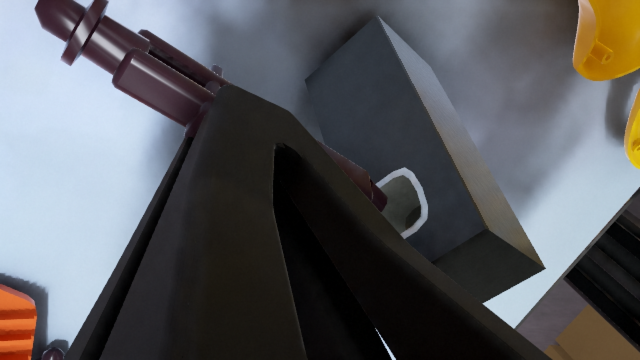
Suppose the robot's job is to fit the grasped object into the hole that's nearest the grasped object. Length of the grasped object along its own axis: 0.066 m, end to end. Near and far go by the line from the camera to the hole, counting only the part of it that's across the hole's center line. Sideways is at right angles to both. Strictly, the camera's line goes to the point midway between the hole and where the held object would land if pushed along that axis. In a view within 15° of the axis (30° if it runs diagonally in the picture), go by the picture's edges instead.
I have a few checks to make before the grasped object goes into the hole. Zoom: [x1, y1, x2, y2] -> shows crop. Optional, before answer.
[300, 150, 460, 310]
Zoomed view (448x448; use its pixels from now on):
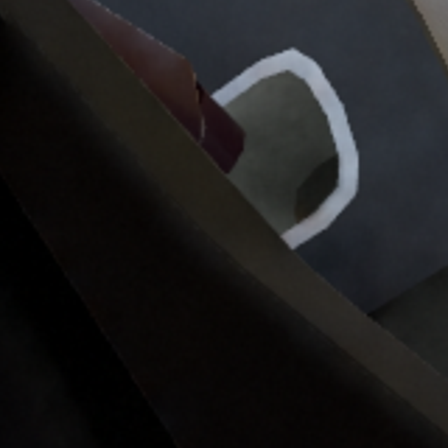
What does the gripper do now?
Swing the grasped object's back end 15° nearer to the camera, pivoting on its leading end. Move the grasped object 1.6 mm toward the top of the picture and 2.4 mm further from the camera. Then slide it straight in.
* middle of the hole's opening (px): (264, 158)
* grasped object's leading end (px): (217, 156)
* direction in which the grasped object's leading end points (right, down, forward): [0.77, 0.46, 0.44]
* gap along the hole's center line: 7.3 mm
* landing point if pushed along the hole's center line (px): (276, 189)
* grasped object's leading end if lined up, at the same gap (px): (206, 124)
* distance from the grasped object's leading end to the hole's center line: 2.9 mm
